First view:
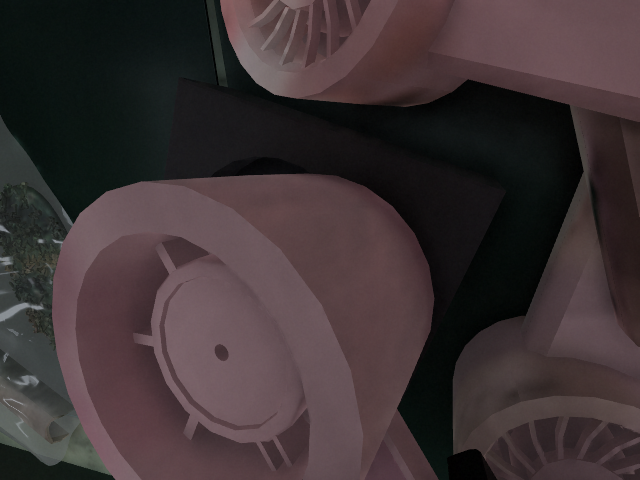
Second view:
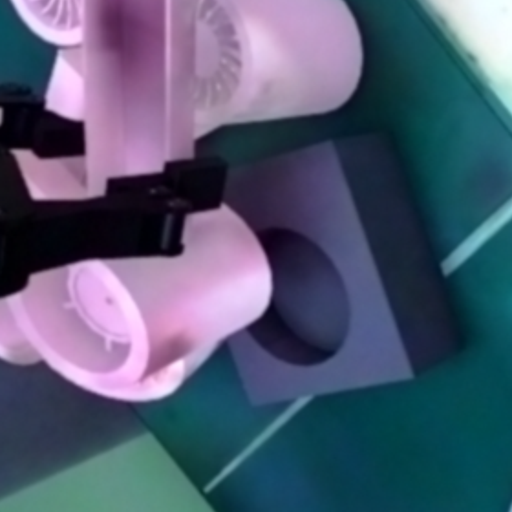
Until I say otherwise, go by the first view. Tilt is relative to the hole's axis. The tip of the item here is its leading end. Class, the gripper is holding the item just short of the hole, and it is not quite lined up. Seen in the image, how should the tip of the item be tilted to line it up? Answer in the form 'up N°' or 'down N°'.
up 3°

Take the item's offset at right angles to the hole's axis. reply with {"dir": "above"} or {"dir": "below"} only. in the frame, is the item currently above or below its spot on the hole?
{"dir": "below"}

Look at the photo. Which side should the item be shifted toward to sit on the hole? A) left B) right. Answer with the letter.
A

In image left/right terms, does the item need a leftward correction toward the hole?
Yes

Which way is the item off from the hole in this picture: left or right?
right

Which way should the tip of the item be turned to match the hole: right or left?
Left
